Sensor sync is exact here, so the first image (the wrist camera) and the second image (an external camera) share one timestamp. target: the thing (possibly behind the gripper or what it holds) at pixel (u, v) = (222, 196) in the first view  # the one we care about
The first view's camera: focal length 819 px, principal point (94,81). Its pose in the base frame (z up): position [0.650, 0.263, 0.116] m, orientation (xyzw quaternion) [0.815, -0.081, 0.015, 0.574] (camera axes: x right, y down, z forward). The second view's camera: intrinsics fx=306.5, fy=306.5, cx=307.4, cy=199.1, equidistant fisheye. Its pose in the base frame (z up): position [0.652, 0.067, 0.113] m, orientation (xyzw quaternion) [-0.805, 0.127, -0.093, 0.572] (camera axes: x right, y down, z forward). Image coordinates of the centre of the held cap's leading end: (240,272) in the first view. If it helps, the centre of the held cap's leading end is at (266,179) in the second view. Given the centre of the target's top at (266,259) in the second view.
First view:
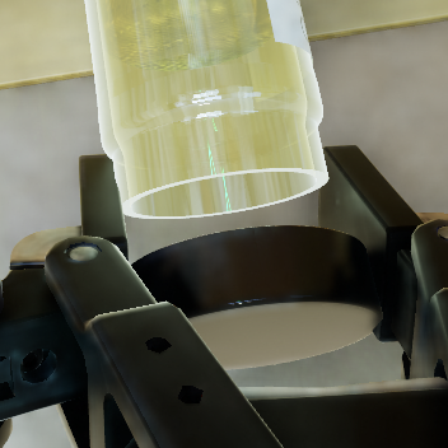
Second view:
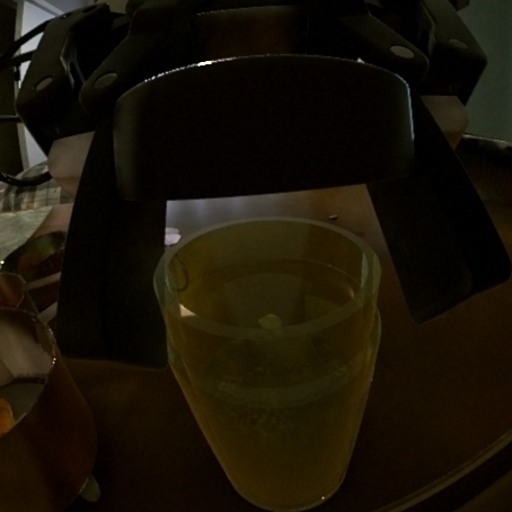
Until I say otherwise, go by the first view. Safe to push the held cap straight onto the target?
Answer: Not yet. Tilt the held cap's rear end 12° away from the viewer, pivoting on its leading end. Then slide it straight on.
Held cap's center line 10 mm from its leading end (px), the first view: (250,328)
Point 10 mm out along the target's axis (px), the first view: (232,250)
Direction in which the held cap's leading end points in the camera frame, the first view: [-0.08, -0.85, 0.53]
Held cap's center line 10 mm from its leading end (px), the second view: (261,114)
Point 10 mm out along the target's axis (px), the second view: (262,203)
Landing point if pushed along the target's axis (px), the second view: (270,258)
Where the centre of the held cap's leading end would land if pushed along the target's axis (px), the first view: (226,195)
